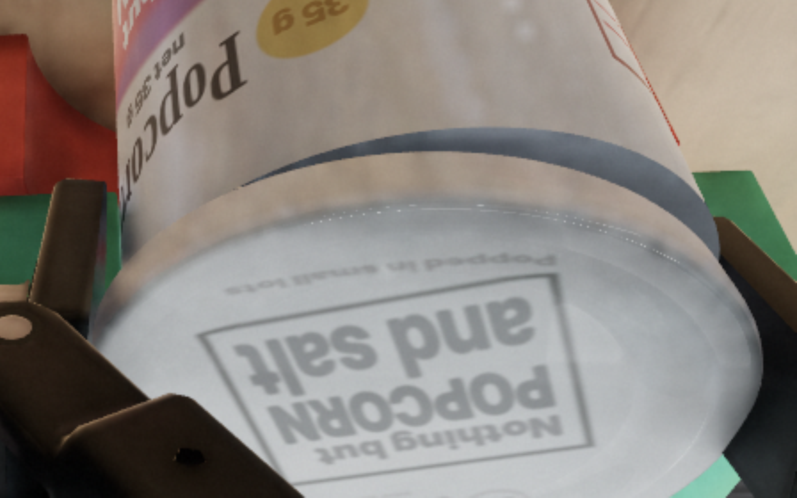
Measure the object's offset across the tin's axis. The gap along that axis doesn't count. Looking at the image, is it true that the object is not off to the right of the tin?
Yes
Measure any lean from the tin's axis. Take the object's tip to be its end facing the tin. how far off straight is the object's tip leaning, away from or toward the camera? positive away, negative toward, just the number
+5.4°
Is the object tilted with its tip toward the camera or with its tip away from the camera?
It's tilted 5.4° with its tip away from the camera.
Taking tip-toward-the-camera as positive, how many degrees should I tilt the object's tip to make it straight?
5.4 degrees
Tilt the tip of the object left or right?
Left
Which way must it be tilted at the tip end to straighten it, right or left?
left
